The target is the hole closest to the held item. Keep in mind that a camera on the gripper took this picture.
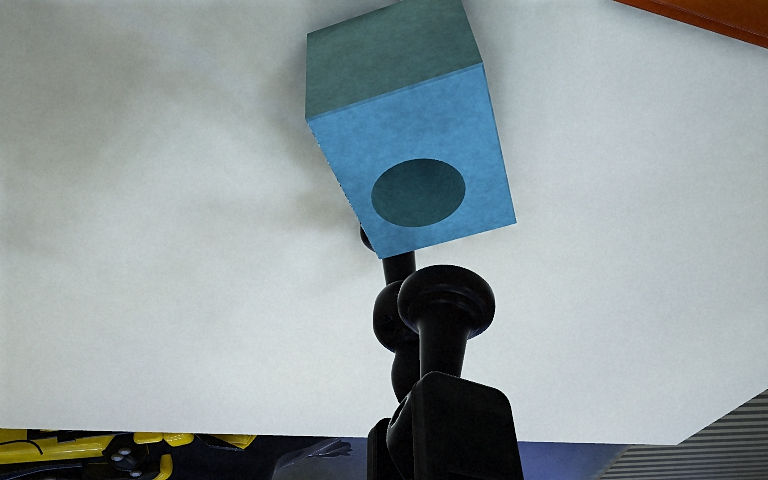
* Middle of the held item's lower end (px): (446, 296)
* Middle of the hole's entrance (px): (418, 194)
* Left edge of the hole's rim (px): (372, 203)
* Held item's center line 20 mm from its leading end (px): (441, 356)
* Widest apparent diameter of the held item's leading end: 95 px
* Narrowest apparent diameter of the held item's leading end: 64 px
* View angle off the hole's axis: 45°
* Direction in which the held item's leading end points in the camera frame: [0.14, -0.67, 0.73]
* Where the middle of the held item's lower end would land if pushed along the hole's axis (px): (431, 213)
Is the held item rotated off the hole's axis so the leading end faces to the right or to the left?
Right
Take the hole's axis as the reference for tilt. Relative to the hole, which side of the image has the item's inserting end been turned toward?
Right
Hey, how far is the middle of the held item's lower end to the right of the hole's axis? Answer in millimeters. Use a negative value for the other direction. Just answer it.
2.9
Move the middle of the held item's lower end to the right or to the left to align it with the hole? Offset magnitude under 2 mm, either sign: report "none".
Left
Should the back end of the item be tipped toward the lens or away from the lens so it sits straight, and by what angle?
Away from the lens, 9°
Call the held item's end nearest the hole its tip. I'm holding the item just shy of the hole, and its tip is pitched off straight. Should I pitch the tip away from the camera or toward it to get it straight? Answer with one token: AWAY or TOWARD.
TOWARD
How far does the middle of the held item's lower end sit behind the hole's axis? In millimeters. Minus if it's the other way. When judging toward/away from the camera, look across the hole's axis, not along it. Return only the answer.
9.1
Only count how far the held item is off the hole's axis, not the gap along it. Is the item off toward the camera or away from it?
away
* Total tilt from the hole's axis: 14°
